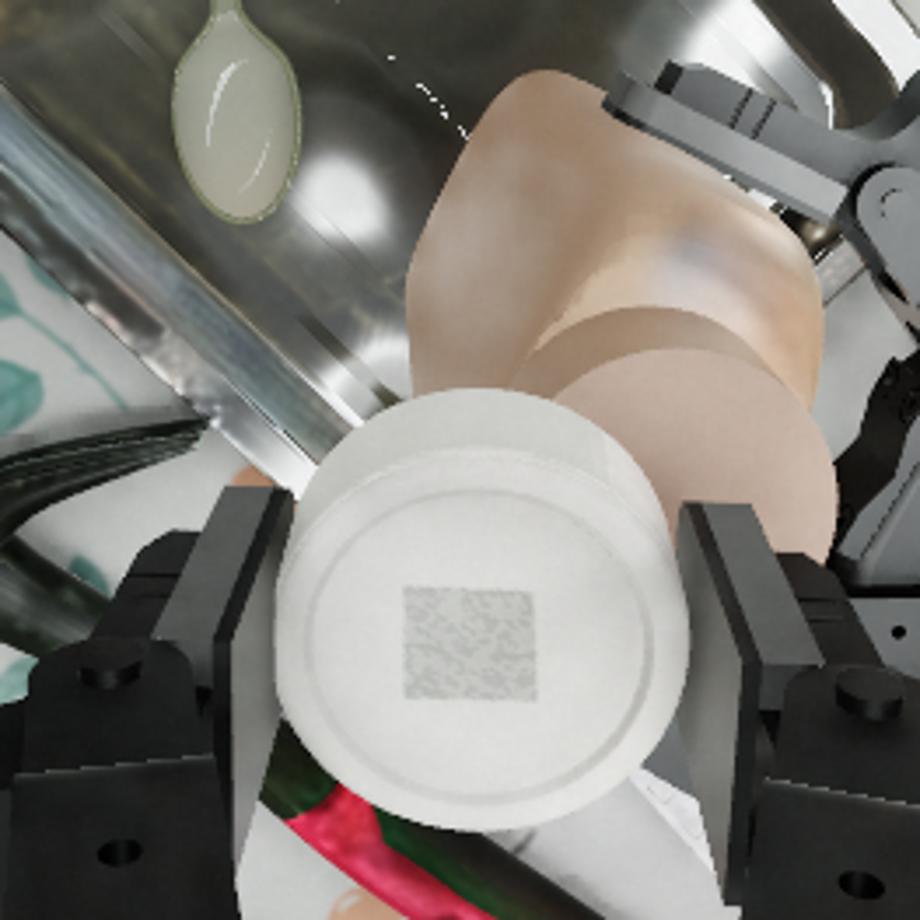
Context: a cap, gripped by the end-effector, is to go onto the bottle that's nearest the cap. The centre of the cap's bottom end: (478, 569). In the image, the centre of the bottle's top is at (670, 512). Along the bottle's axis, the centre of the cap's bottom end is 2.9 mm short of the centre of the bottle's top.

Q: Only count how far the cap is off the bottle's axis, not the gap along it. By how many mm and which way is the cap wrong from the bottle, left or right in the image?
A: 21.6 mm left

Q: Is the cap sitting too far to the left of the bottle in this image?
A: Yes

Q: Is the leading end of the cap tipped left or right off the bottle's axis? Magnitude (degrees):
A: right, 4°

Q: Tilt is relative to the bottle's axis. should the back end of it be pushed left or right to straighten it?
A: right

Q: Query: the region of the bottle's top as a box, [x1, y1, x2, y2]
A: [503, 349, 837, 664]

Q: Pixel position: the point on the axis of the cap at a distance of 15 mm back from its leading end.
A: (478, 637)

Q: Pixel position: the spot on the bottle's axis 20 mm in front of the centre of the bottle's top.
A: (709, 591)

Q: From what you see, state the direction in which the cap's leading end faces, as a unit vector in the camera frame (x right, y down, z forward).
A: [0.03, -0.25, 0.97]

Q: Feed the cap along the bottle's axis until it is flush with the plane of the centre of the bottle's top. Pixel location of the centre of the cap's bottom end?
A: (476, 558)

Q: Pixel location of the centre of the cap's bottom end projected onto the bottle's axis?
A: (675, 522)
